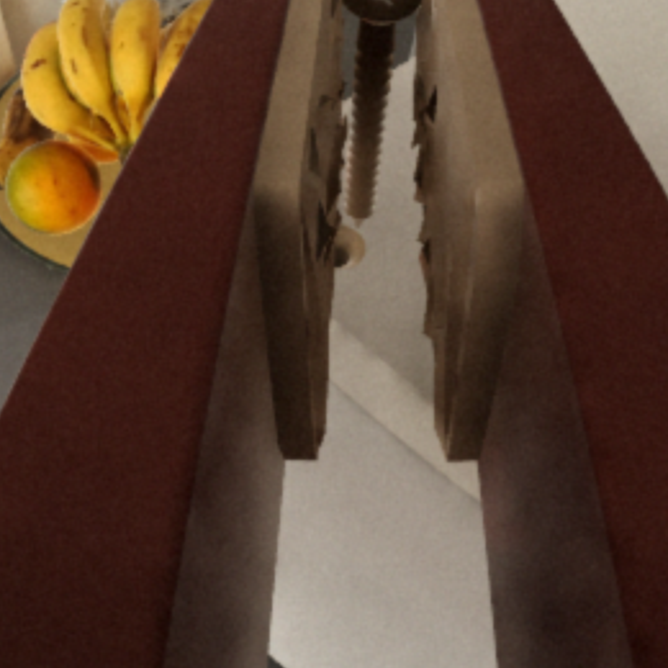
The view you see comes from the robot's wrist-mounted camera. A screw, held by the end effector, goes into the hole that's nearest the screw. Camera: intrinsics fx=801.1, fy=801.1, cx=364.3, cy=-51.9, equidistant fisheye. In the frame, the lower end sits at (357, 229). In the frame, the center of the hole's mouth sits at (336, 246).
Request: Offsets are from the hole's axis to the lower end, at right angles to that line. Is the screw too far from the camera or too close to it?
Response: Too close to the camera, by 4.7 mm.
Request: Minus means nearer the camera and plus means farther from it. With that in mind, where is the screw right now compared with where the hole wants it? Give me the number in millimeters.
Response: -4.7 mm
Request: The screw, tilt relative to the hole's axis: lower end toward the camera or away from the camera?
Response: away
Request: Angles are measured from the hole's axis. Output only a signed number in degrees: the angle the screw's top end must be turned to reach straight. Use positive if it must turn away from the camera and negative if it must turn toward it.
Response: 5
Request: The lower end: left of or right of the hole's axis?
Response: right
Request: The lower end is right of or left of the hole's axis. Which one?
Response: right
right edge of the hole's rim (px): (361, 249)
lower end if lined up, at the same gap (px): (341, 198)
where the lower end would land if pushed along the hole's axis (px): (351, 277)
